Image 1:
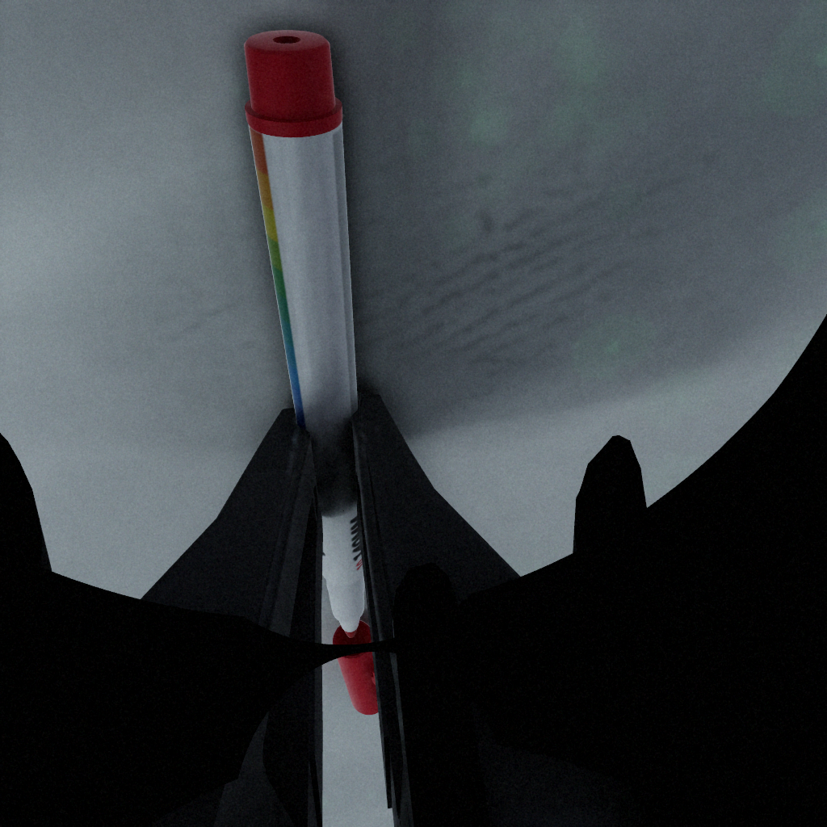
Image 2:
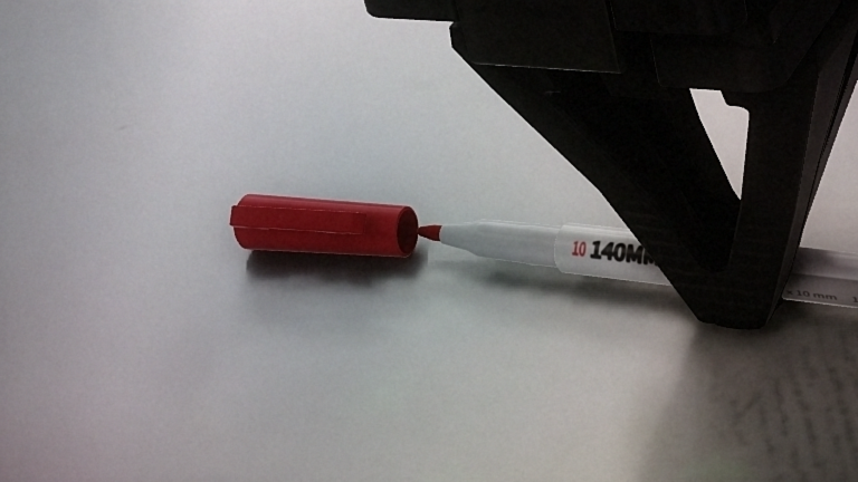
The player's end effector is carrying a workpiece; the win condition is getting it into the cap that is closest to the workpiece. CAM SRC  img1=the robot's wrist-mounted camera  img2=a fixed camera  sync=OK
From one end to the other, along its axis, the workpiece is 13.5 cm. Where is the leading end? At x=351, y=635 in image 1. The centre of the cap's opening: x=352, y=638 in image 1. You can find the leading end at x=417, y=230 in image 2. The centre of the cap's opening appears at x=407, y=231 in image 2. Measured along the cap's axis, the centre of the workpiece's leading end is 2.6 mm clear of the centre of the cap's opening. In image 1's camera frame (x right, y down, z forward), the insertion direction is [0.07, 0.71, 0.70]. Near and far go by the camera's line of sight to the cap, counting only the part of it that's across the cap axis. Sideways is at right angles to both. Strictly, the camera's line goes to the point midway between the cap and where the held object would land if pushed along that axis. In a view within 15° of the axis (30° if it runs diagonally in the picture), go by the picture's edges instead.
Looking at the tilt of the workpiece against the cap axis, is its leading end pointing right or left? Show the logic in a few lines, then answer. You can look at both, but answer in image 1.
Leading end at x=351, y=635
50 mm back along its center line: x=339, y=526
If it were straight, that would be at x=315, y=525
The difference has a component of 21.7 px right
At about 5.03 px/mm, that's 21.7 / 5.03 = 4.3 mm
Its rear end leans asin(4.3 / 50) = 5° that way, so its leading end points left
Answer: Left
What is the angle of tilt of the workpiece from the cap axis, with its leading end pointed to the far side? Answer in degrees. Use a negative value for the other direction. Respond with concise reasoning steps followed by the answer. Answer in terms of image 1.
If it were straight, the workpiece would be seen about 27° from end-on
It's seen about 25° from end-on
Its rear end leans 27 - 25 = 2° to the near side, so its leading end points to the far side
Answer: 2
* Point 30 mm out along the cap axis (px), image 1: x=334, y=580
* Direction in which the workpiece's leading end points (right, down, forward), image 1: [-0.03, 0.71, 0.71]
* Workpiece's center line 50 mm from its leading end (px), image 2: x=632, y=254
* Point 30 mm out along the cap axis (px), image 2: x=537, y=239
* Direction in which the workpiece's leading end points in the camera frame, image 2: [-0.85, -0.10, 0.52]
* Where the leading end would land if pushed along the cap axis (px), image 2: x=406, y=230
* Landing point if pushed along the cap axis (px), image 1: x=352, y=639
